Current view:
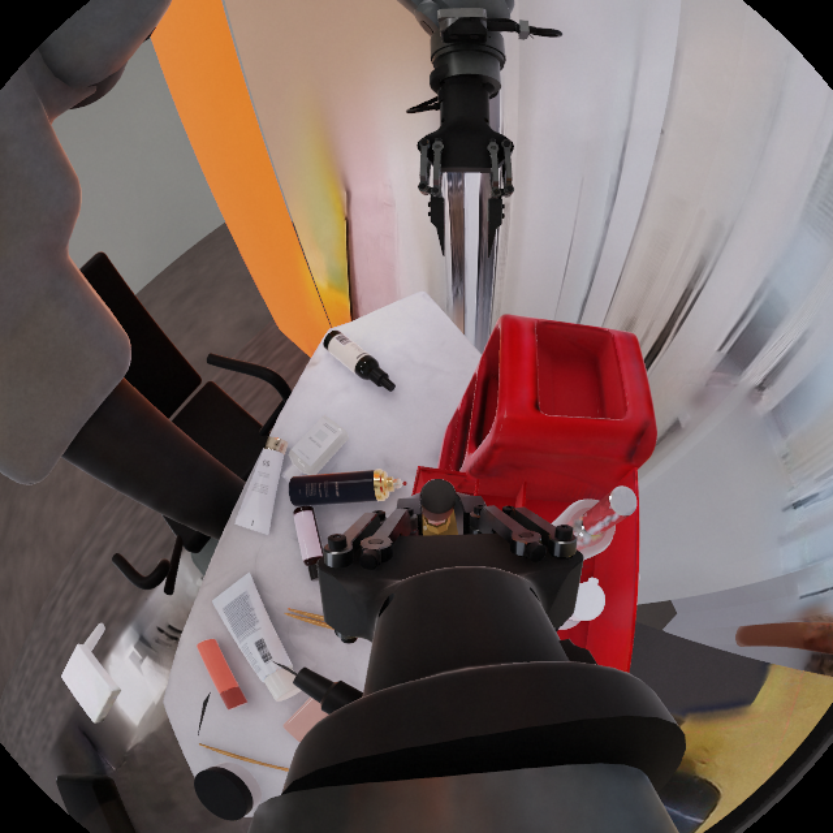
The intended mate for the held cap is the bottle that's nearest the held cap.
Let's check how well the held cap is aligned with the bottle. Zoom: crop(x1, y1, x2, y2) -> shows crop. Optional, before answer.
crop(370, 430, 510, 570)
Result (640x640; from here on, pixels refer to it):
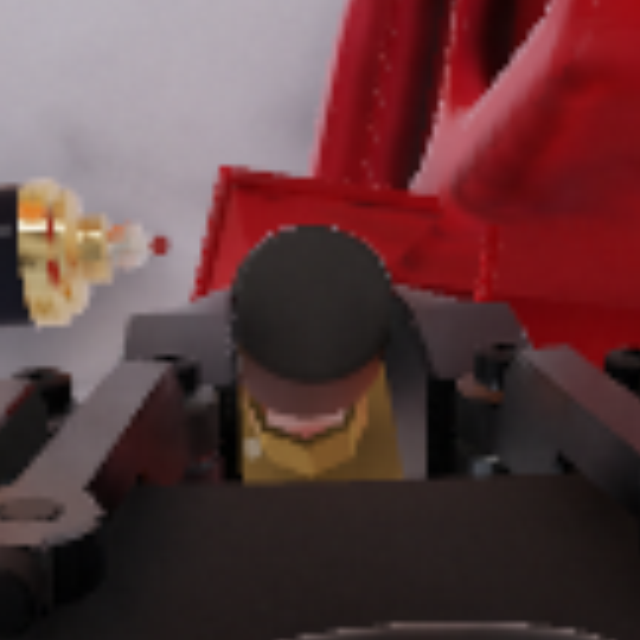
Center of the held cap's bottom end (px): x=306, y=345
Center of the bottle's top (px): x=303, y=389
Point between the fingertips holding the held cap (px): x=306, y=305
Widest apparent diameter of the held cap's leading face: 154 px
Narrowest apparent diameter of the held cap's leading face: 147 px
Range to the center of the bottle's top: 24.1 cm
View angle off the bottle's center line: 15.1 degrees
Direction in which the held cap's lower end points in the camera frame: [0.02, 0.48, 0.88]

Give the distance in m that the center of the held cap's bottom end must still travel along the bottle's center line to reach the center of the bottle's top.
Hard to tell at this size: about 0.0000 to 0.0240 m. A closer look would settle it.
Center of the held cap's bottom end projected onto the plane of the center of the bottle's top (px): x=308, y=354
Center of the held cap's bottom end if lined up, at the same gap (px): x=302, y=381

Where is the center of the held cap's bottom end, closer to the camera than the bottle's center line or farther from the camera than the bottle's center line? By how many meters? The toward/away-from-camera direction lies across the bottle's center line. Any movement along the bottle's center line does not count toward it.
Farther, 0.0051 m

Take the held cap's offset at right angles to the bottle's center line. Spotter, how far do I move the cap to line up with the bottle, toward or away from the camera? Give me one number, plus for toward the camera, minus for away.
+5.1 mm

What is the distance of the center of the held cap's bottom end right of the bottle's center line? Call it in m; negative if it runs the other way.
0.0014

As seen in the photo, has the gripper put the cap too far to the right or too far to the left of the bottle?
It has put it too far to the right.

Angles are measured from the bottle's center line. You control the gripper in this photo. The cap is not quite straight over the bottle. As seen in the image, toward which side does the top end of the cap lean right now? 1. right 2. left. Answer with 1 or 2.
1

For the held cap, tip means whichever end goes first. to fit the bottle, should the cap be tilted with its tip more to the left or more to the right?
right
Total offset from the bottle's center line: 0.0053 m
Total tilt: 4.8 degrees
